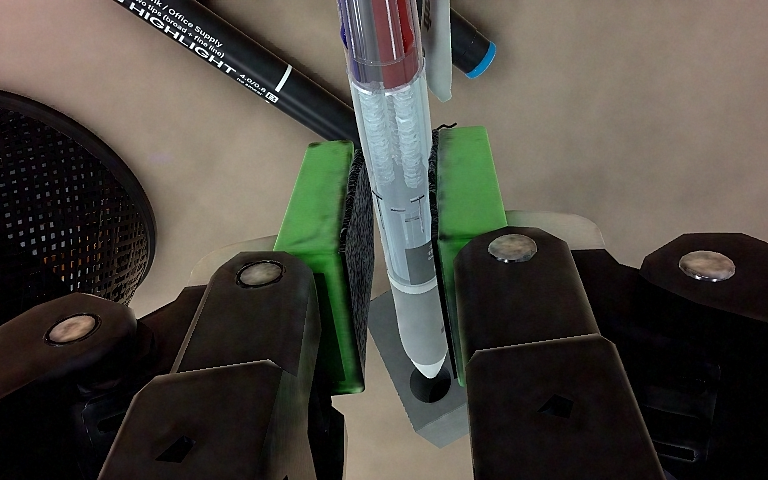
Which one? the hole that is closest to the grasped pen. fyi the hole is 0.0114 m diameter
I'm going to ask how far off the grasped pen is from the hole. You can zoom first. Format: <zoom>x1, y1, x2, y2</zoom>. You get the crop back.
<zoom>300, 260, 510, 470</zoom>
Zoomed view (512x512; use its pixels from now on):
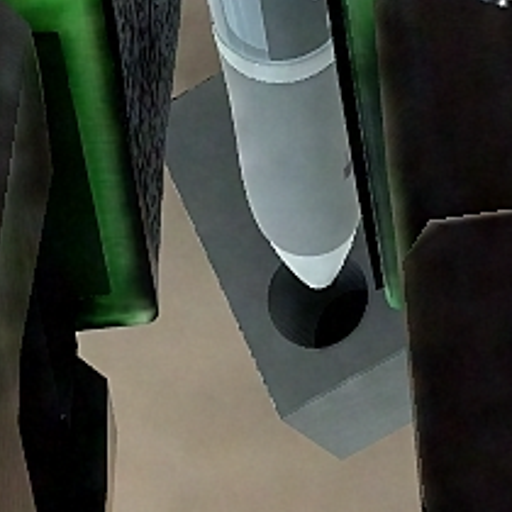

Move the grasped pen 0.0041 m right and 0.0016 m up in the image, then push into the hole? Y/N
No. That move goes the wrong way. Tilt the grasped pen's tail end 13° left and 6° down in the image, pivoting on its leading end. Move the grasped pen 0.0041 m left and 0.0016 m up in the image. Then slide it straight in.
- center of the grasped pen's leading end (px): (318, 273)
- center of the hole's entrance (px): (317, 296)
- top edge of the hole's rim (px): (315, 245)
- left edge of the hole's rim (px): (267, 300)
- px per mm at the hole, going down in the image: 9.1
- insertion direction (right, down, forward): [0.33, 0.42, 0.85]
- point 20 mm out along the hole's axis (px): (260, 244)
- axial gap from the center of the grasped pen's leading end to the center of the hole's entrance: 0.0136 m
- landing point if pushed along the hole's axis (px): (354, 307)
